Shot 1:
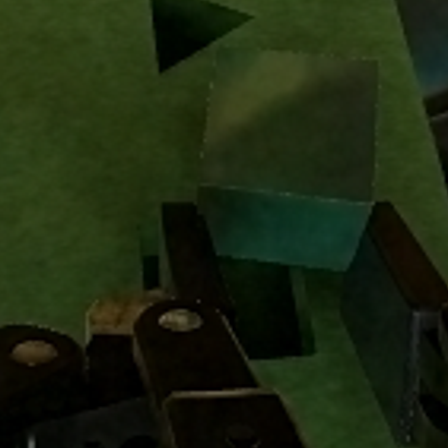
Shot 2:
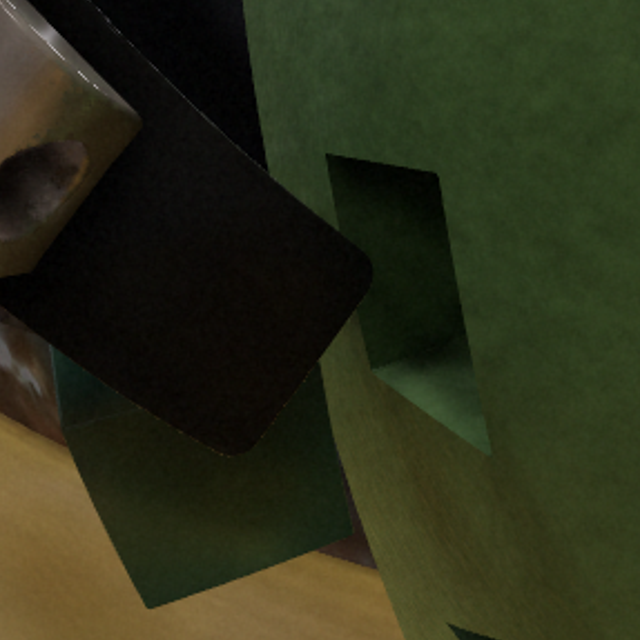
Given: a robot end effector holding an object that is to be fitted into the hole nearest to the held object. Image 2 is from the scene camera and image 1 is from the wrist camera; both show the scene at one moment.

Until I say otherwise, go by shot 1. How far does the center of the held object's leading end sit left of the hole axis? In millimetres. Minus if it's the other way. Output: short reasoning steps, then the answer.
Leading end at [277, 195], hole at [223, 285]
Gap along the axis ≈ 11.0 mm
Pushed straight in, it lands at [273, 223]
Its miss has a component of 43.4 px right
Scale that way ≈ 5.71 px/mm
Offset = 43.4 / 5.71 = 7.6 mm
Answer: -7.6

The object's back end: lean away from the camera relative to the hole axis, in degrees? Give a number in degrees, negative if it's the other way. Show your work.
Leading end at [277, 195]
20 mm back along its center line: [288, 137]
If it were straight, that would be at [286, 134]
The difference has a component of 2.3 px closer to the camera
At about 5.5 px/mm, that's 2.3 / 5.5 = 0.4 mm
Its back end leans asin(0.4 / 20) = 1° that way, so its leading end points farther from the camera
Answer: -1

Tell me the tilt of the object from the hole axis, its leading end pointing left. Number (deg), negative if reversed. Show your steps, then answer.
Leading end at [277, 195]
20 mm back along its center line: [288, 137]
If it were straight, that would be at [286, 134]
The difference has a component of 1.9 px right
At about 6.58 px/mm, that's 1.9 / 6.58 = 0.3 mm
Its back end leans asin(0.3 / 20) = 1° that way, so its leading end points left
Answer: +1

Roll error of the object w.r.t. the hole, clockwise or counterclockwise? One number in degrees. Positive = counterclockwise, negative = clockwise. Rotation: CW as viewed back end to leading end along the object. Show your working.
Across its leading end, its midline runs from [204, 186] to [352, 204]
Matched to the hole, that would run from [204, 201] to [351, 188]
So it's rolled about 13° clockwise
Answer: -13

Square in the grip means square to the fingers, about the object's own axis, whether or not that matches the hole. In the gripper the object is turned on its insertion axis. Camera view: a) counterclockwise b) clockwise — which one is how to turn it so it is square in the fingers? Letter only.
a

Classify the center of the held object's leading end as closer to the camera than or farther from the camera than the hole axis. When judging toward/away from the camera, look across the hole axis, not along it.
farther

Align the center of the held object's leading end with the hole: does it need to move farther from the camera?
no

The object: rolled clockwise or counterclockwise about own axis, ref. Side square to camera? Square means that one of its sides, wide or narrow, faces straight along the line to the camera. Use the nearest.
counterclockwise
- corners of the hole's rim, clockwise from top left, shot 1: [137, 222], [290, 208], [317, 354], [151, 369]
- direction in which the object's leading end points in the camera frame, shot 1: [0.05, 0.51, 0.86]
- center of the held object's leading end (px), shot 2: [294, 390]
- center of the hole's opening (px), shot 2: [396, 293]
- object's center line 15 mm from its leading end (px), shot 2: [171, 428]
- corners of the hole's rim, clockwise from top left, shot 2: [325, 153], [438, 173], [492, 458], [371, 372]
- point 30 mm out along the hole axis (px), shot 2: [114, 382]
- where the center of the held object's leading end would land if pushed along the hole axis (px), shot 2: [377, 360]

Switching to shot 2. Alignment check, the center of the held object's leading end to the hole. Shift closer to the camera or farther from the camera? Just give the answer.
closer

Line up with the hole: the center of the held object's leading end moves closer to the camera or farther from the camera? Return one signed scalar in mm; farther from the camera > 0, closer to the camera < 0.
-13.9
